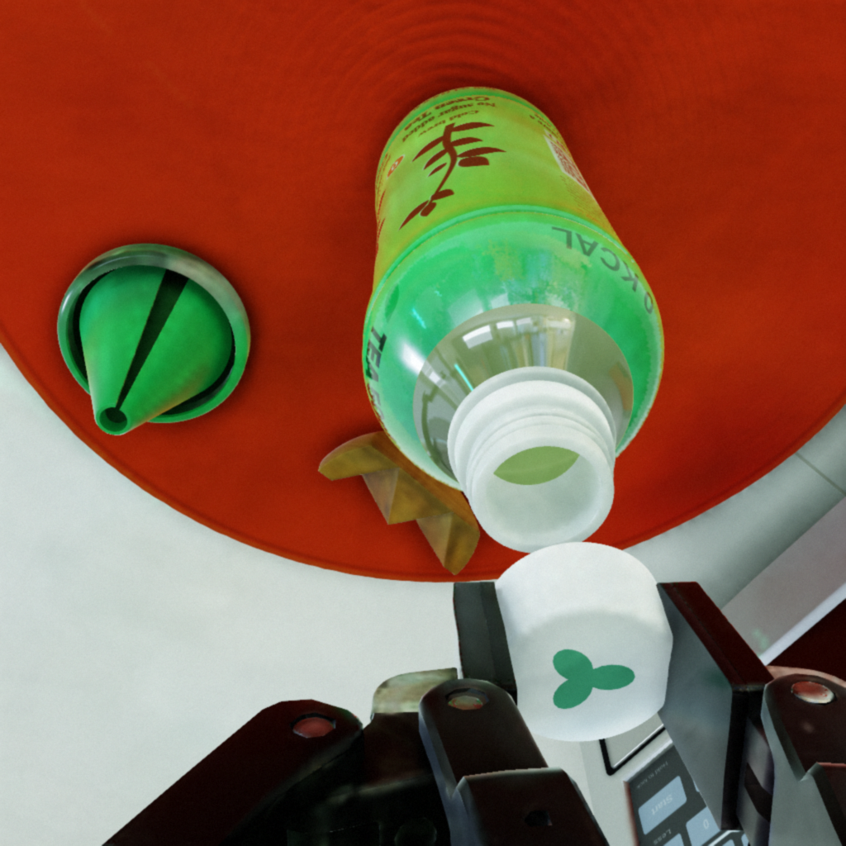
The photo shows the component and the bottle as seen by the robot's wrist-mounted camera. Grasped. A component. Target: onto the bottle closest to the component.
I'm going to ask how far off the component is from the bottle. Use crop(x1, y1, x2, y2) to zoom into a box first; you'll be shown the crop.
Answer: crop(370, 300, 800, 730)
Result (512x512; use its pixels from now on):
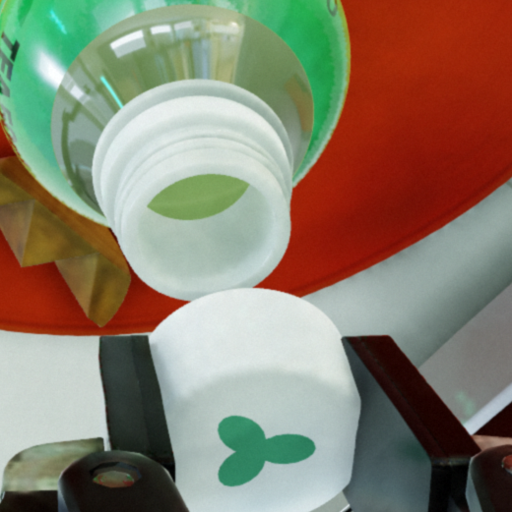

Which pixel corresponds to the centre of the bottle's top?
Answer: x=206, y=235

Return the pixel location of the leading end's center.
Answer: x=240, y=368

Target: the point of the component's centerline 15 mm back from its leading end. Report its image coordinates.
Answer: x=257, y=443

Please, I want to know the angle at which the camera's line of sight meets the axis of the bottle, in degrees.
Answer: 35°

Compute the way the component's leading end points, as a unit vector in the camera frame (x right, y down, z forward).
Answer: [-0.02, -0.51, 0.86]

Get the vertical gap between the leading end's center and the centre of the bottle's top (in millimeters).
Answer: 15 mm

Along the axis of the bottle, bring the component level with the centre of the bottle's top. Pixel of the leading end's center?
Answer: x=226, y=307

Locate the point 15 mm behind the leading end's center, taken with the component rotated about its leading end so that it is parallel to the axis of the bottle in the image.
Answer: x=257, y=442

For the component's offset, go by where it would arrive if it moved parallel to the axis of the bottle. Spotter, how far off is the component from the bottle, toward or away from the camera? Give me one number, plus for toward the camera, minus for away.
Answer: -14 mm

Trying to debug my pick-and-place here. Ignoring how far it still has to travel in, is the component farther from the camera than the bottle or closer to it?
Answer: Farther

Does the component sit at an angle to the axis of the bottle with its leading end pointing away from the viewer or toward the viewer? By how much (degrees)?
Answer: Toward, 1°
